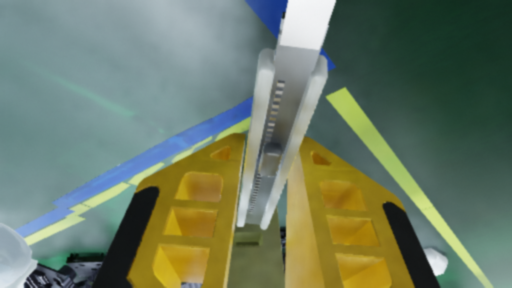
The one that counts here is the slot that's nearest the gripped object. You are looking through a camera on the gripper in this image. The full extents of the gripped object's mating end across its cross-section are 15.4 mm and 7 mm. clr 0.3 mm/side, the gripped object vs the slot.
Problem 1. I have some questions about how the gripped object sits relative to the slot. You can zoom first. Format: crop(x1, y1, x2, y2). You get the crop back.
crop(190, 168, 310, 288)
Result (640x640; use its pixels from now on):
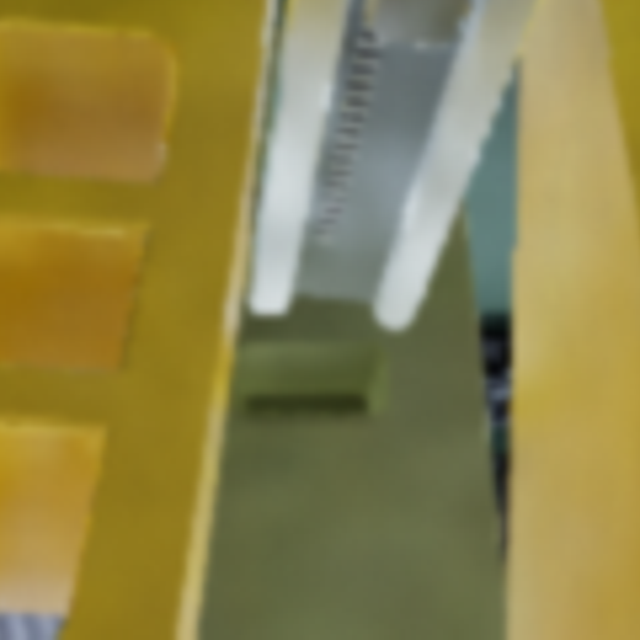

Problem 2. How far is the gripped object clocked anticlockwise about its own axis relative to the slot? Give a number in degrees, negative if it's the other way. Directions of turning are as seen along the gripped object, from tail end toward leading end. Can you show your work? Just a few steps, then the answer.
Across its leading end, its midline runs from (250, 280) to (413, 297)
Matched to the slot, that would run from (250, 290) to (413, 286)
So it's rolled about 8° clockwise
Final answer: -8

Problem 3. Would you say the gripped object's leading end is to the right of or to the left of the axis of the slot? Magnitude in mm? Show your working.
Leading end at (332, 288), slot at (311, 378)
Gap along the axis ≈ 23.2 mm
Pushed straight in, it lands at (308, 378)
Its miss has a component of 2.6 px to the left
Scale that way ≈ 9.69 px/mm
Offset = 2.6 / 9.69 = 0.3 mm
Final answer: Left, 0.3 mm

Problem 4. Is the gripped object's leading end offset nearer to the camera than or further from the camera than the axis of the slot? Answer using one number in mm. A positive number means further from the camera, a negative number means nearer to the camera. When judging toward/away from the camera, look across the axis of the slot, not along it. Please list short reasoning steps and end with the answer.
Leading end at (332, 288), slot at (311, 378)
Gap along the axis ≈ 23.2 mm
Pushed straight in, it lands at (308, 378)
Its miss has a component of 0.8 px nearer to the camera
Scale that way ≈ 9.33 px/mm
Offset = 0.8 / 9.33 = 0.1 mm
Final answer: -0.1

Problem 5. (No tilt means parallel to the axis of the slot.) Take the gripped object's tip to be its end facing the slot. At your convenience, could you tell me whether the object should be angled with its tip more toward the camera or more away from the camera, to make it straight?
Toward
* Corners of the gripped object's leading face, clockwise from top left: (254, 243), (415, 261), (410, 334), (246, 316)
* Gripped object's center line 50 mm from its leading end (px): (387, 75)
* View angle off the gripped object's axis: 18°
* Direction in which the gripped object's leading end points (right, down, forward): [-0.09, 0.49, 0.87]
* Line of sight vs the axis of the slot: 21°
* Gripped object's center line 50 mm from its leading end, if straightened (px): (403, 12)
